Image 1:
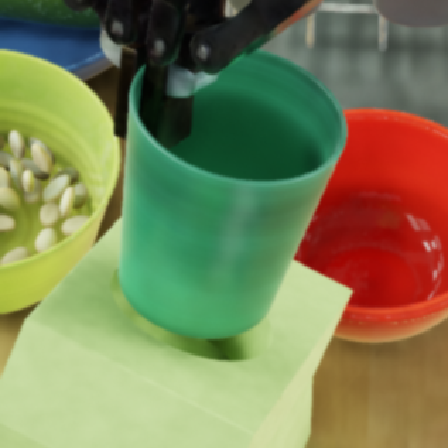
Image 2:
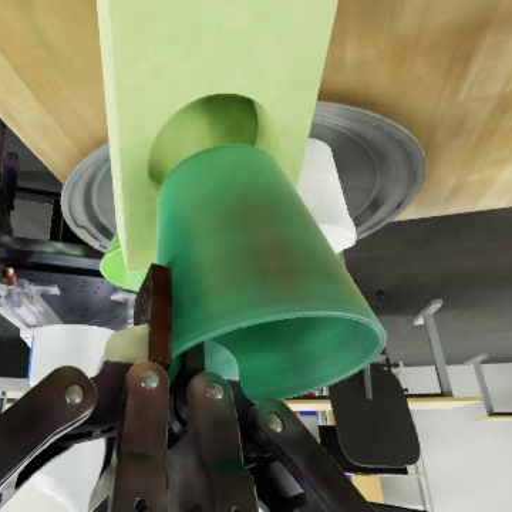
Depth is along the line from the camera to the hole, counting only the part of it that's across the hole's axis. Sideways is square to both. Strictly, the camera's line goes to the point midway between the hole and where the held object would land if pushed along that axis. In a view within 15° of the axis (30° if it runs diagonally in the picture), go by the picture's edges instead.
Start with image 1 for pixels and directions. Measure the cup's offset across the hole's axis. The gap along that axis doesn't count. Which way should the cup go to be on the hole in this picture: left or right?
right

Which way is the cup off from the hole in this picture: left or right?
left

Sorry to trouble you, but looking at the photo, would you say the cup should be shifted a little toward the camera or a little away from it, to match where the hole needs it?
away

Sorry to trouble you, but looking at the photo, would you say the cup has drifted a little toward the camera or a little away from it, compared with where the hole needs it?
toward

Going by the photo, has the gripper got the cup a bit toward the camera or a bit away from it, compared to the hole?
A bit toward the camera, 7.7 mm.

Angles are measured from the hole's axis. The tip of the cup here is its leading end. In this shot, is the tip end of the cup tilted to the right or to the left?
It's tilted to the right.

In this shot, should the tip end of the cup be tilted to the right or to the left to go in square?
It should be tilted to the left.

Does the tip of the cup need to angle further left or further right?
Further left

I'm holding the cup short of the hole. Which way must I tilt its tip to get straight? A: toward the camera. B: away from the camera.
A

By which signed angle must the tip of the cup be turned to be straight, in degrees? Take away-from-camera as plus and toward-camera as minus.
-14°

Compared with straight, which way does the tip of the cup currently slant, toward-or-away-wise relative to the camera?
Away from the camera
